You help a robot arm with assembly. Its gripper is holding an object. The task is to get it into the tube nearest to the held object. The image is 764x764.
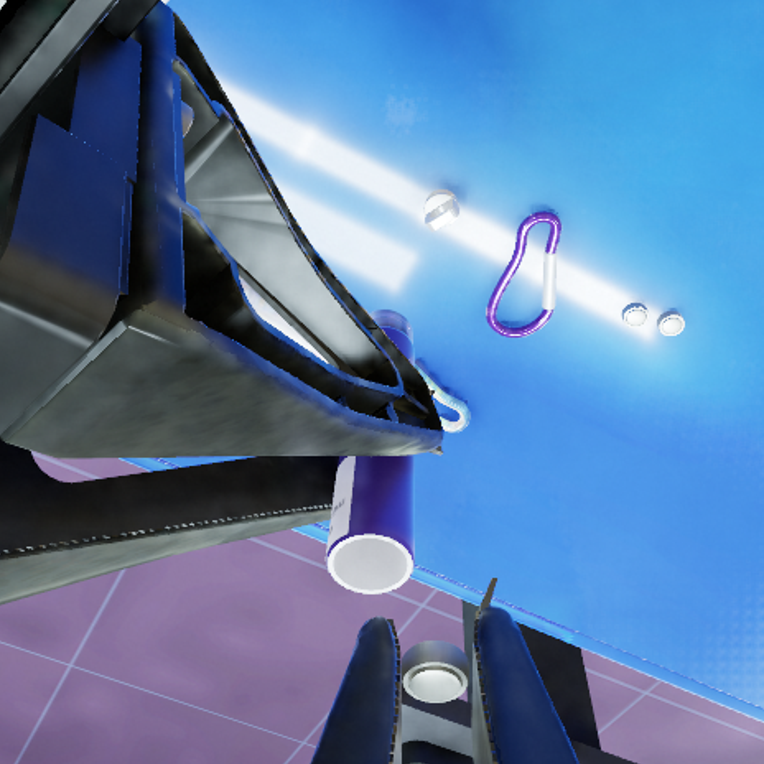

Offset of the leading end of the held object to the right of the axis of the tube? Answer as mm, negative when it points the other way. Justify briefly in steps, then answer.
Leading end at (434, 660), tube at (370, 564)
Gap along the axis ≈ 12.5 mm
Pushed straight in, it lands at (433, 579)
Its miss has a component of 63.8 px to the right
Scale that way ≈ 6.9 px/mm
Offset = 63.8 / 6.9 = 9.2 mm
=> 9.2
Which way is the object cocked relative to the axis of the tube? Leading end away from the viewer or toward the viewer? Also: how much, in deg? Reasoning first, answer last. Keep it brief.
If it were straight, the object would be seen about 56° from end-on
It's seen about 56° from end-on
Its back end leans 56 - 56 = 0°
=> 0 degrees
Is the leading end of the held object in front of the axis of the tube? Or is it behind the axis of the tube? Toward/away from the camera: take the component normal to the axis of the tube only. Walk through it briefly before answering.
Leading end at (434, 660), tube at (370, 564)
Gap along the axis ≈ 12.5 mm
Pushed straight in, it lands at (433, 579)
Its miss has a component of 13.2 px away from the viewer
Scale that way ≈ 4.73 px/mm
Offset = 13.2 / 4.73 = 2.8 mm
=> behind
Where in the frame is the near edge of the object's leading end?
(436, 638)
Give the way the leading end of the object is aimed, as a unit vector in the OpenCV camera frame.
[0.02, -0.46, 0.89]
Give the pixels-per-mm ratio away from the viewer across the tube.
4.8
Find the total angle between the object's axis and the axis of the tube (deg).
1 degree
